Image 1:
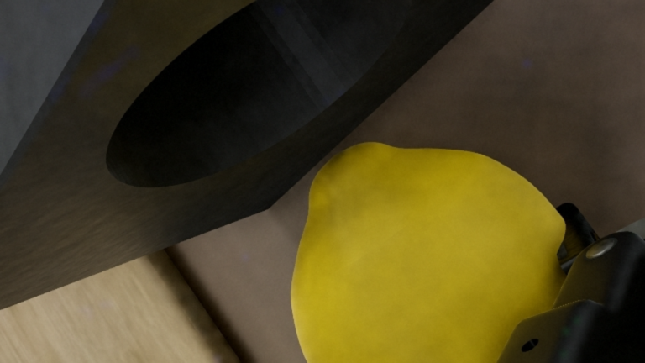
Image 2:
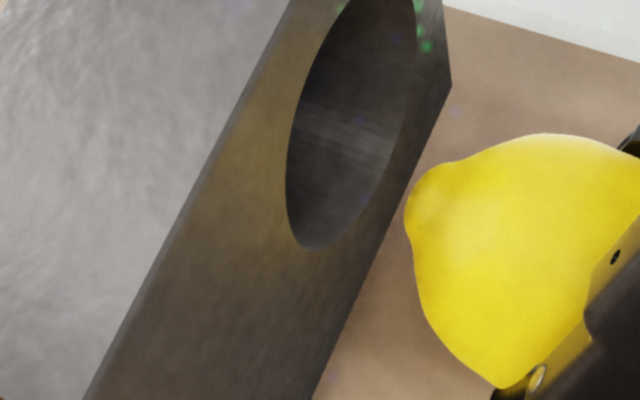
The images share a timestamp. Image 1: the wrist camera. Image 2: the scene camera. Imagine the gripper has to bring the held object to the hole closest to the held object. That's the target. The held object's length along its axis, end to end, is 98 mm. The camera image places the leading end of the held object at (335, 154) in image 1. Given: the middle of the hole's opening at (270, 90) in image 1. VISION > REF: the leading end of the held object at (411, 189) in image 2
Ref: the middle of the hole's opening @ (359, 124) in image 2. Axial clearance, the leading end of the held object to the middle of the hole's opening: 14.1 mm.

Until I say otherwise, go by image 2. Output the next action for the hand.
Tilt the held object's back end 10° toward the top of the picture and 9° nearer to the camera, pivoting on its leading end. Shift the held object 11 mm toward the top of the picture and 13 mm nearer to the camera. Then slide it straight in.
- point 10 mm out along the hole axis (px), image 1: (298, 131)
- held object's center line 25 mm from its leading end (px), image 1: (400, 248)
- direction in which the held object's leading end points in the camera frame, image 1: [-0.57, -0.82, -0.06]
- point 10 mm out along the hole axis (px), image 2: (397, 137)
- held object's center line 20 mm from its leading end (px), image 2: (482, 230)
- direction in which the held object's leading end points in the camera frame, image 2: [-0.84, -0.51, 0.20]
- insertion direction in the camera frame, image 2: [-0.86, -0.34, 0.37]
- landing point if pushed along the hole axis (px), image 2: (361, 170)
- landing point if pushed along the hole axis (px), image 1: (299, 102)

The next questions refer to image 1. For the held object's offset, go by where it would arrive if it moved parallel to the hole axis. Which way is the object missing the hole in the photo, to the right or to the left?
It's missing it to the right.

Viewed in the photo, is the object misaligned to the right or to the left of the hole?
Right

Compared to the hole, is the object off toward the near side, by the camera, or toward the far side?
Toward the far side, 17 mm.

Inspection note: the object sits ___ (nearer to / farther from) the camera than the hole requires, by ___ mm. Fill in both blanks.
Farther from, 17 mm
